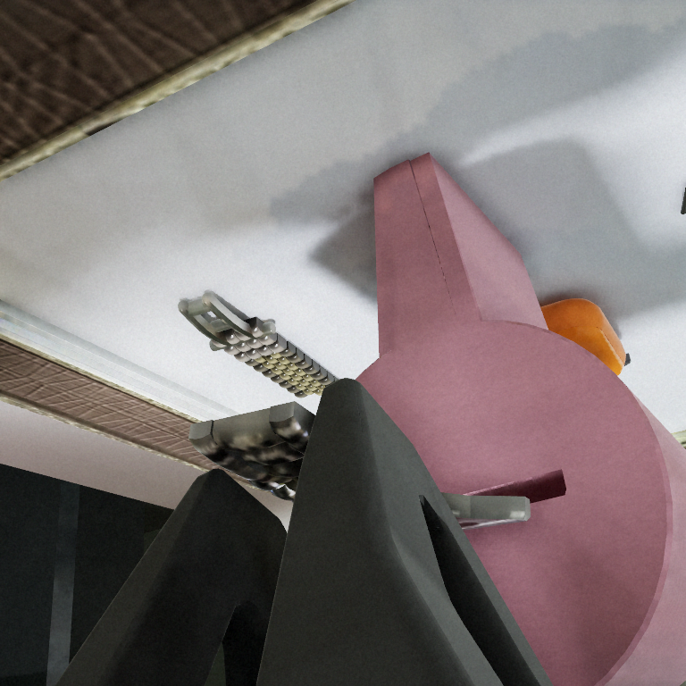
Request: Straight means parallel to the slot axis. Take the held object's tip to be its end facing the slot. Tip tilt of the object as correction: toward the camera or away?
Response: As correction, the tip should be tilted 8° away from the camera.

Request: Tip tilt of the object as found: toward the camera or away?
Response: As found, the tip is tilted 8° toward the camera.

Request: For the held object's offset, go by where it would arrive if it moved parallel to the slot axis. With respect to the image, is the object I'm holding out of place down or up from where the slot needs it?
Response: down

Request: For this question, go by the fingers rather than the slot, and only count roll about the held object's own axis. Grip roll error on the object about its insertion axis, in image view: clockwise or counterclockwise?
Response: clockwise

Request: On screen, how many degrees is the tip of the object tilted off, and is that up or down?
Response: 4°, down

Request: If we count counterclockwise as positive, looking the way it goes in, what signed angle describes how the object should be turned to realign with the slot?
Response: 6°

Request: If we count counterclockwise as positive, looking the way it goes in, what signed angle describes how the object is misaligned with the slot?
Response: -6°

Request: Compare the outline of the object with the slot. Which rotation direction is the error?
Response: Clockwise
